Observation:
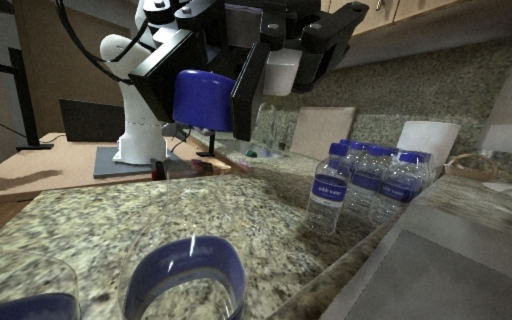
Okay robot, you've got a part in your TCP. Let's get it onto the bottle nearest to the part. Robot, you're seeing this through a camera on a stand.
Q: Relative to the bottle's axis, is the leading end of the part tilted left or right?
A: left

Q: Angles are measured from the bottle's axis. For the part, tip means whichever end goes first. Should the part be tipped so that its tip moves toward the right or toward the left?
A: Its tip should move toward the right.

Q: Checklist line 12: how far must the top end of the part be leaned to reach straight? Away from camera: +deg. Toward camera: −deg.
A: 2°

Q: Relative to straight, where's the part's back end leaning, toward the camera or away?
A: It's leaning toward the camera.

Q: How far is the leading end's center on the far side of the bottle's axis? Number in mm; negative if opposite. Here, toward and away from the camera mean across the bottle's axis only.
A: 1

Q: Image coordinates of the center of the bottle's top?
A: (197, 170)

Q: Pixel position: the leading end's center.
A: (210, 125)

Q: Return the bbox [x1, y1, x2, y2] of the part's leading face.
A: [172, 119, 243, 132]

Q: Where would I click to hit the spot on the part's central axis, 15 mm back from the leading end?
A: (214, 91)

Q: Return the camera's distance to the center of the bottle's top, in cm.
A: 8.2 cm

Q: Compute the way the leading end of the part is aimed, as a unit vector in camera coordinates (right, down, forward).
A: [-0.19, 0.95, 0.25]

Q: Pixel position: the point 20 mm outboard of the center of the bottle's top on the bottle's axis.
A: (199, 129)

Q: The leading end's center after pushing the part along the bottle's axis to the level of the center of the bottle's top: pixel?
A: (207, 170)

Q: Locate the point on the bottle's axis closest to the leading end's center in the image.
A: (199, 124)

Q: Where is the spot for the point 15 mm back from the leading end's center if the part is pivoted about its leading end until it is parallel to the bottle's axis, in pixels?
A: (212, 91)
